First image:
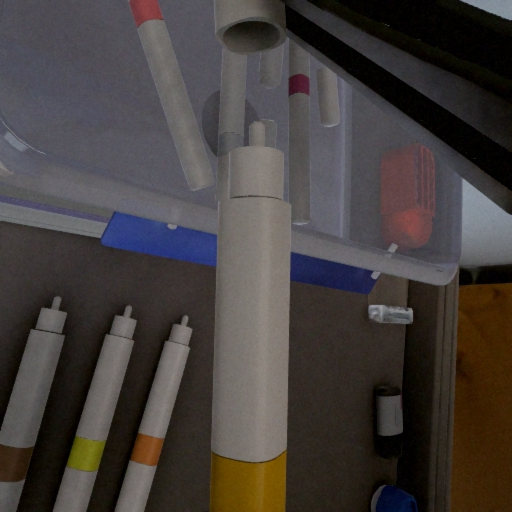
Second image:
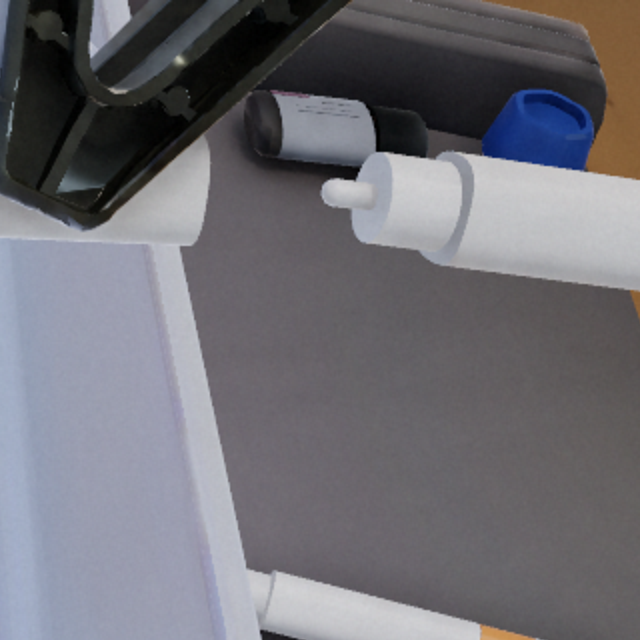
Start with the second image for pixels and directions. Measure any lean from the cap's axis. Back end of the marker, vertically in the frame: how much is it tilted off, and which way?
4.3°, down
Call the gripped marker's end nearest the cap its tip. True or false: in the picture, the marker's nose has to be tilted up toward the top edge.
False
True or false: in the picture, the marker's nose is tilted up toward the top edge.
True
